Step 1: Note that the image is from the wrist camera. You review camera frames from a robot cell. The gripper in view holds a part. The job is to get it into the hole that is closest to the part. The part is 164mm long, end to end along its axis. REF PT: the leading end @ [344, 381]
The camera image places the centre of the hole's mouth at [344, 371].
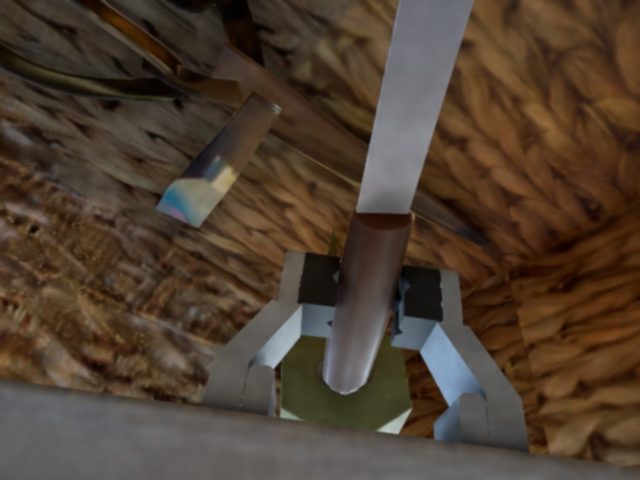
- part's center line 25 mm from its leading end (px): [352, 346]
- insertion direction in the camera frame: [-0.08, 0.68, 0.73]
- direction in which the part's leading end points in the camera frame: [-0.07, 0.68, 0.73]
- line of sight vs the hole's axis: 28 degrees
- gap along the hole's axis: 17 mm
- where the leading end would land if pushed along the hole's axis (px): [339, 400]
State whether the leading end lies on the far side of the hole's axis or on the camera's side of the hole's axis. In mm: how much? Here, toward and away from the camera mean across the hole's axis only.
13 mm to the camera's side
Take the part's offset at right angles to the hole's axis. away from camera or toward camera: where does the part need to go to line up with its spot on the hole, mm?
away from camera, 13 mm
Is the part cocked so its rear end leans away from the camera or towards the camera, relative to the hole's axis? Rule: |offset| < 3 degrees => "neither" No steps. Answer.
neither
